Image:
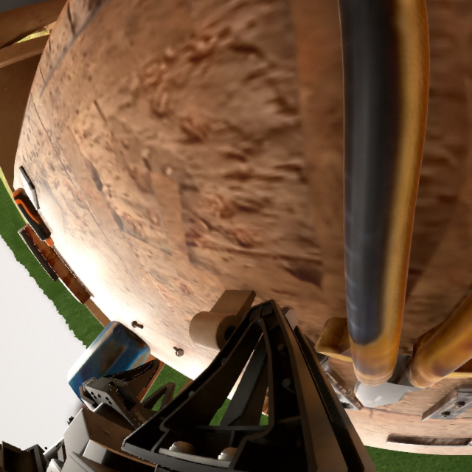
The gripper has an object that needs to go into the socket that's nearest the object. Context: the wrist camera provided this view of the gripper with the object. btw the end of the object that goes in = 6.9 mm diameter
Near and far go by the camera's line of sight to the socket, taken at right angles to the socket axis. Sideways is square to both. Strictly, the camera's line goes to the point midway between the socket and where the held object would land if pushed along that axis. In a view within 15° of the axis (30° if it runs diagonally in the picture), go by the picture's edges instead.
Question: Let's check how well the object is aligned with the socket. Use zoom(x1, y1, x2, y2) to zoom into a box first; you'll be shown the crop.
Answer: zoom(200, 270, 320, 390)
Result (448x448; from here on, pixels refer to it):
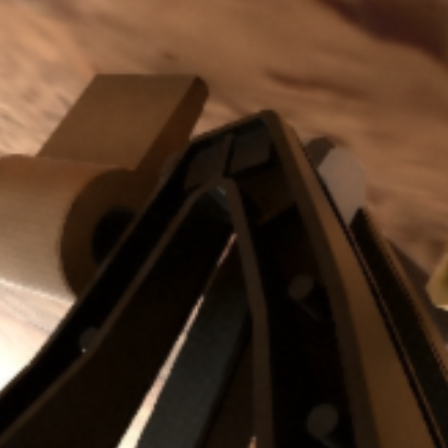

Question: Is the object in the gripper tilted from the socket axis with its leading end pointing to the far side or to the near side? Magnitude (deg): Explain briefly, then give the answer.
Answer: If it were straight, the object would be seen about 47° from end-on
It's seen about 52° from end-on
Its back end leans 52 - 47 = 5° to the far side, so its leading end points to the near side
Answer: near side, 5°

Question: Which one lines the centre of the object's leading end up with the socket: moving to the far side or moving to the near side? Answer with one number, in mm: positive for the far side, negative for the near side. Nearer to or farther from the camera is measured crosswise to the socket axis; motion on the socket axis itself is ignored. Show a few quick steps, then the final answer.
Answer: Leading end at (173, 175), socket at (117, 240)
Gap along the axis ≈ 0.3 mm
Pushed straight in, it lands at (172, 175)
Its miss has a component of 43.4 px to the far side
Scale that way ≈ 5.38 px/mm
Offset = 43.4 / 5.38 = 8.1 mm
Answer: -8.1

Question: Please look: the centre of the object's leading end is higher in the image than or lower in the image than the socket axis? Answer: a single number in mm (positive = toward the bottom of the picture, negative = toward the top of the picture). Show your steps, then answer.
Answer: Leading end at (173, 175), socket at (117, 240)
Gap along the axis ≈ 0.3 mm
Pushed straight in, it lands at (172, 175)
Its miss has a component of 72.7 px toward the top of the picture
Scale that way ≈ 7.54 px/mm
Offset = 72.7 / 7.54 = 9.6 mm
Answer: -9.6

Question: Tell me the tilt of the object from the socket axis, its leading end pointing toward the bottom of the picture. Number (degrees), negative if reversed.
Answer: -1

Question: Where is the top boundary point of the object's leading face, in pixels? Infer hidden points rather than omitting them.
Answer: (177, 150)

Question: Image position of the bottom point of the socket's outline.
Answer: (112, 273)

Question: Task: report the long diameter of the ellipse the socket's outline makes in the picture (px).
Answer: 64 px

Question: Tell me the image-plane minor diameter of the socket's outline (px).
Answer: 47 px

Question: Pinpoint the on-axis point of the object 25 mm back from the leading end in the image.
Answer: (340, 192)

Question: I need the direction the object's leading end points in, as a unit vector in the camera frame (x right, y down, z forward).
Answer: [-0.76, 0.11, 0.64]

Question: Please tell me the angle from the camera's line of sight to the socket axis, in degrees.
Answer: 44°

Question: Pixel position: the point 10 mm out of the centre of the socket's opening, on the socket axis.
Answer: (175, 251)

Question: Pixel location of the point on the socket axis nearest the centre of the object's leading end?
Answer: (119, 241)

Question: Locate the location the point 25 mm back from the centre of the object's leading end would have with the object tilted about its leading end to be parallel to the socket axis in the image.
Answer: (331, 189)

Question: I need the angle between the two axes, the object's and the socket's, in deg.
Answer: 5°
